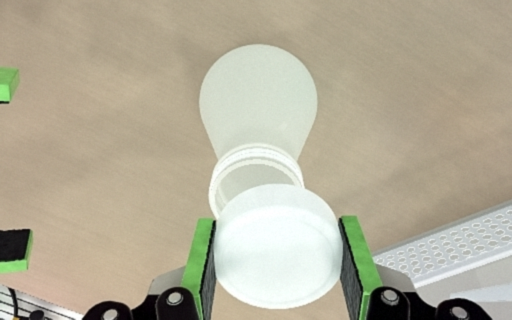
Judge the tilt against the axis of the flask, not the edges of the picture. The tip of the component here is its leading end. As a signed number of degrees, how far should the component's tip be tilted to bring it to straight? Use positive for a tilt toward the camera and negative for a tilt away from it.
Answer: -1.8°
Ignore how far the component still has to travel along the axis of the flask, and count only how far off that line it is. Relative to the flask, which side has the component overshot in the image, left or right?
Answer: Right
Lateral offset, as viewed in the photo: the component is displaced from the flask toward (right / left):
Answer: Right
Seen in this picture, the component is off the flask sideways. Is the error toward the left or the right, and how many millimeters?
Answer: Toward the right, 8.4 mm
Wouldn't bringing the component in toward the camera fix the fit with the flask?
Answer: Yes
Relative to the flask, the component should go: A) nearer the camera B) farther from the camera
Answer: A
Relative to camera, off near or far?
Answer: Far
